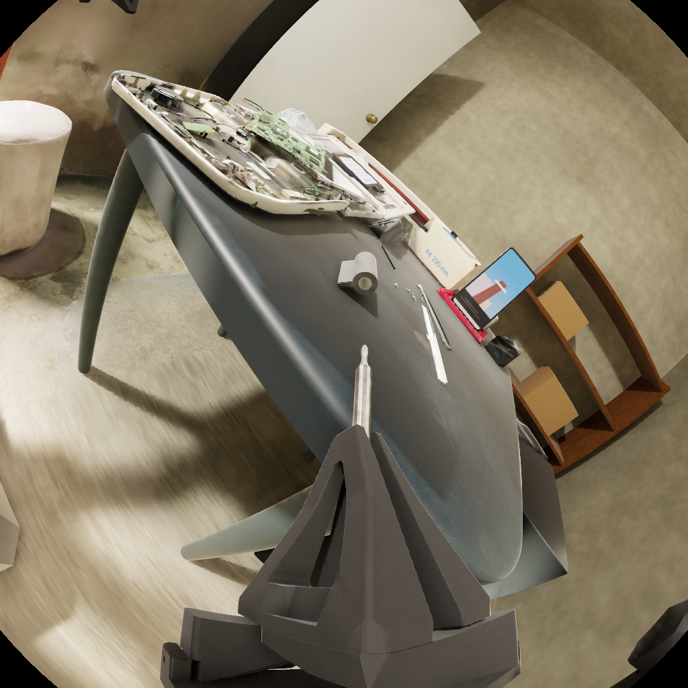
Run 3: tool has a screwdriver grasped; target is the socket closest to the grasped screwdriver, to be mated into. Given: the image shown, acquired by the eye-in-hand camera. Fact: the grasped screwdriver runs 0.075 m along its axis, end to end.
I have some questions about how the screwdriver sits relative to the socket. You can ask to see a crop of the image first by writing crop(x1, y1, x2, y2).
crop(250, 230, 440, 420)
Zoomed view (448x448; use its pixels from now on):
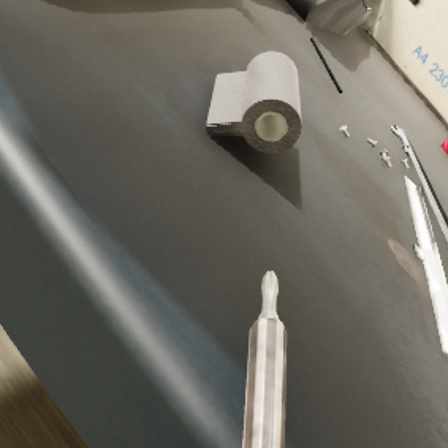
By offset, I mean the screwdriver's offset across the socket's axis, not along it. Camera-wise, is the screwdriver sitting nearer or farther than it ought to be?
nearer
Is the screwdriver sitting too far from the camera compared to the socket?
No
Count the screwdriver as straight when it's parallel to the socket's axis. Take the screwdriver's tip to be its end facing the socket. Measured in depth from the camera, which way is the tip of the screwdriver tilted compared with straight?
Toward the camera
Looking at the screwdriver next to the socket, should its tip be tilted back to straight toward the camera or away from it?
Its tip should be tilted back away from the camera.
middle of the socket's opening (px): (271, 126)
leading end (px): (270, 272)
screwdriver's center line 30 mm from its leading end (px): (265, 397)
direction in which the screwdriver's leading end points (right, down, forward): [0.07, -0.74, 0.67]
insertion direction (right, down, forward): [0.07, -0.57, 0.82]
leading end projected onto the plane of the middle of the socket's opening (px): (272, 107)
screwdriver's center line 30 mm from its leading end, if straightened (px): (268, 374)
